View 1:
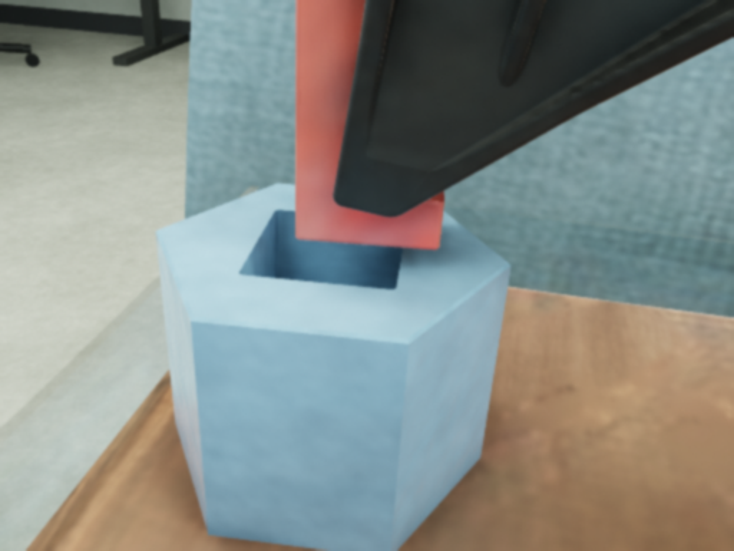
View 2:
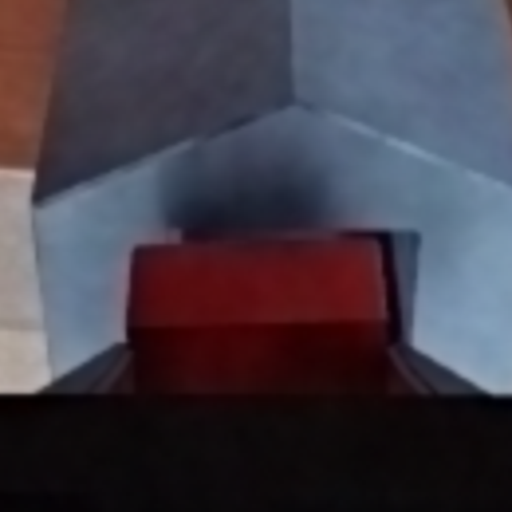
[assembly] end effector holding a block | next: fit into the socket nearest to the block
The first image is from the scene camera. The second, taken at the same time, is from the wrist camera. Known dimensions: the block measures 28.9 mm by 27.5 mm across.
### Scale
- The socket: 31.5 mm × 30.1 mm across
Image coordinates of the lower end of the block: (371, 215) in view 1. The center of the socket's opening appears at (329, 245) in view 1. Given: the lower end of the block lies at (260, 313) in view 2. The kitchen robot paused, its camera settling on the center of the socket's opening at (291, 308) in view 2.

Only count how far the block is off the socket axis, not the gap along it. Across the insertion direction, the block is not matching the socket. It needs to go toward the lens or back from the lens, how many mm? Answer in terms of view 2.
Back from the lens, 8.0 mm.

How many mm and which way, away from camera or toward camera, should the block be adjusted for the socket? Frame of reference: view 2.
8.0 mm away from the camera.

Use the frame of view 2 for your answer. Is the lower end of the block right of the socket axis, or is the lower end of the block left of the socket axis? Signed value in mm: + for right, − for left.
-3.8

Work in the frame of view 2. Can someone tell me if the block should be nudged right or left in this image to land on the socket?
It should be nudged right.

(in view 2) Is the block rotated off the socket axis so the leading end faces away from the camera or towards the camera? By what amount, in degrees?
0 degrees
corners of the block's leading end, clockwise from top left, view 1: (314, 185), (436, 194), (439, 251), (294, 241)
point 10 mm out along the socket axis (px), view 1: (330, 200)
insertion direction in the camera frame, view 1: [-0.05, 0.88, 0.48]
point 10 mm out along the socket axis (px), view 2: (294, 389)
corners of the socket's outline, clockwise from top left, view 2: (164, 229), (420, 230), (408, 381), (172, 380)
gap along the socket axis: 5.8 mm
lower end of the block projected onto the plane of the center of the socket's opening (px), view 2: (260, 268)
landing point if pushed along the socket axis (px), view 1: (369, 241)
